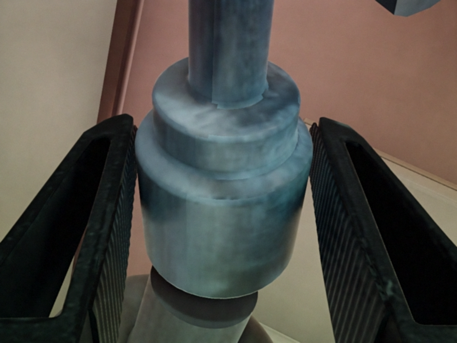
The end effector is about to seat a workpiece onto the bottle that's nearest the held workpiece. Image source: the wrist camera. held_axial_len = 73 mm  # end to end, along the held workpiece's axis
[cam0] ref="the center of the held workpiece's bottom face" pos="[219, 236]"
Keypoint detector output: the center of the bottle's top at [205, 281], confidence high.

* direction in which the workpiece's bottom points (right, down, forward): [-0.04, 0.72, 0.70]
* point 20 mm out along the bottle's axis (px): [231, 214]
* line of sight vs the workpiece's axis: 39°
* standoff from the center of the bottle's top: 14 mm
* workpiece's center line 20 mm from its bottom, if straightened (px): [249, 158]
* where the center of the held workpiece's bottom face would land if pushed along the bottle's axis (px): [202, 280]
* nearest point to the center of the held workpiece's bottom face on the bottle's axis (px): [222, 237]

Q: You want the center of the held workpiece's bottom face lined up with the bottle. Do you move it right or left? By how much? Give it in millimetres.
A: 1 mm right

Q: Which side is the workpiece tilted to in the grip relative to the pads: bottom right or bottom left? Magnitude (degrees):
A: 0°

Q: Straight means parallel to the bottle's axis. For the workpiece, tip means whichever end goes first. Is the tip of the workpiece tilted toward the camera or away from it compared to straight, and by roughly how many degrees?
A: Away from the camera, 10°

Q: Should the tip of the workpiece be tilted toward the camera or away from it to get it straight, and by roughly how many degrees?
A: Toward the camera, 10°

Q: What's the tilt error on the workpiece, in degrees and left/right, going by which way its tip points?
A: 11° right

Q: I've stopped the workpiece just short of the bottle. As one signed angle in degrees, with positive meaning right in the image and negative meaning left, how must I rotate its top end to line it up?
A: 11°
